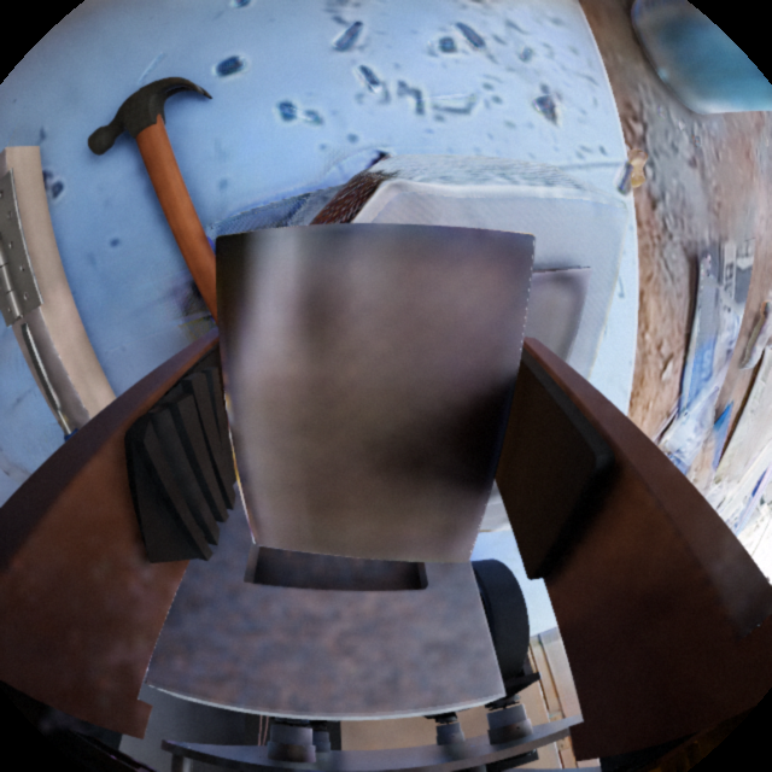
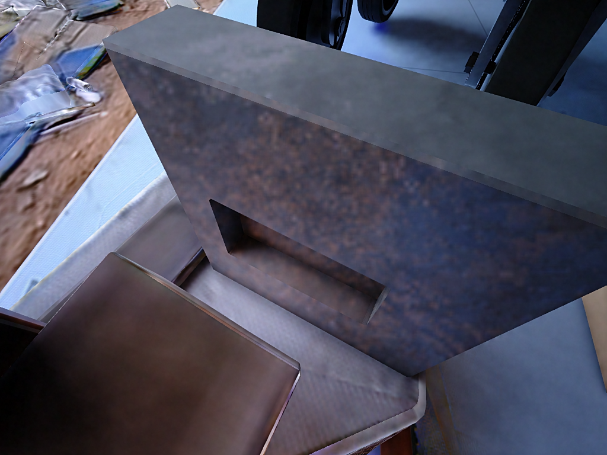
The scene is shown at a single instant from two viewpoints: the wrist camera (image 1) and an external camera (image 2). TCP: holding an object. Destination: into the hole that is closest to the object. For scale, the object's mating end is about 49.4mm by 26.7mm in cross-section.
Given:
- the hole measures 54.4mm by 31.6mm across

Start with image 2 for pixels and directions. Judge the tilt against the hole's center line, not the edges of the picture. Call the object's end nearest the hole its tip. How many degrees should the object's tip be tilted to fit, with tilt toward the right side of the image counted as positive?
3°
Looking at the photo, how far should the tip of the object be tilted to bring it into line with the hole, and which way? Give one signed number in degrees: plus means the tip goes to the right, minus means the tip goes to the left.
3°
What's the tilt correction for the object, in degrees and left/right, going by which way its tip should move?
3° right
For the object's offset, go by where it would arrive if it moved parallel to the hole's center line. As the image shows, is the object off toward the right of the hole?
No
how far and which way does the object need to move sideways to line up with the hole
10.3 mm right
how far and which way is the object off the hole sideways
10.3 mm left
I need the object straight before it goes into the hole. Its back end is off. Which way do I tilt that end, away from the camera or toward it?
Toward the camera.
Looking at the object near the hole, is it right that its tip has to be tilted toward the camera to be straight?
No
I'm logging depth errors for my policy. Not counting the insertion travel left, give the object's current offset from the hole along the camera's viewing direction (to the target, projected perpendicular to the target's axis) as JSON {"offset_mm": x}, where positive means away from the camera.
{"offset_mm": -4.6}
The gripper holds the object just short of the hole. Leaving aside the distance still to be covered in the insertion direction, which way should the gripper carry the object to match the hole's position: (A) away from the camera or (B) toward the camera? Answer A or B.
A
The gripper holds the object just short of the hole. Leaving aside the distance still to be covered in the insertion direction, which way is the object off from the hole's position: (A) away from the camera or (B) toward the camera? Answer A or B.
B
